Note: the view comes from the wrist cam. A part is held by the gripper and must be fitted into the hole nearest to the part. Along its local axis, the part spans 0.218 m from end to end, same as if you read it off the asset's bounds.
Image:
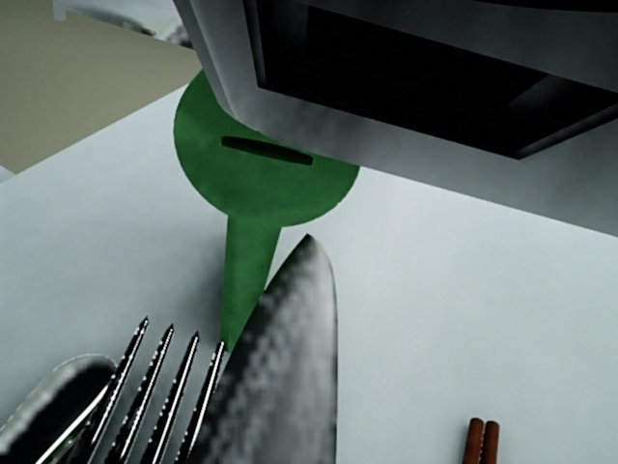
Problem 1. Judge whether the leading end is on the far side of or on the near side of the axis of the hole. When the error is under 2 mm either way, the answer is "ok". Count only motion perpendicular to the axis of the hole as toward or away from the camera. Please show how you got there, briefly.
Leading end at (312, 236), hole at (266, 150)
Gap along the axis ≈ 10.3 mm
Pushed straight in, it lands at (317, 206)
Its miss has a component of 42.5 px to the far side
Scale that way ≈ 4.45 px/mm
Offset = 42.5 / 4.45 = 9.6 mm
Answer: far side
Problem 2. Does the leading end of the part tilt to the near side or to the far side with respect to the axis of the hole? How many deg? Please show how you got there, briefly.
Leading end at (312, 236)
30 mm back along its center line: (287, 363)
If it were straight, that would be at (293, 363)
The difference has a component of 1.9 px to the far side
At about 4.86 px/mm, that's 1.9 / 4.86 = 0.4 mm
Its tail end leans asin(0.4 / 30) = 1° that way, so its leading end points to the near side
Answer: near side, 1°
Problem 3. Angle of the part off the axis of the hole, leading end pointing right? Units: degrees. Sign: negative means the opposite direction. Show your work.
Leading end at (312, 236)
30 mm back along its center line: (287, 363)
If it were straight, that would be at (293, 363)
The difference has a component of 5.7 px left
At about 7.25 px/mm, that's 5.7 / 7.25 = 0.8 mm
Its tail end leans asin(0.8 / 30) = 2° that way, so its leading end points right
Answer: 2
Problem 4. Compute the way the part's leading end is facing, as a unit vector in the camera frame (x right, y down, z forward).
[0.12, -0.58, 0.81]
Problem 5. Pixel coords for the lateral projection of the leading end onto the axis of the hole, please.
(257, 176)
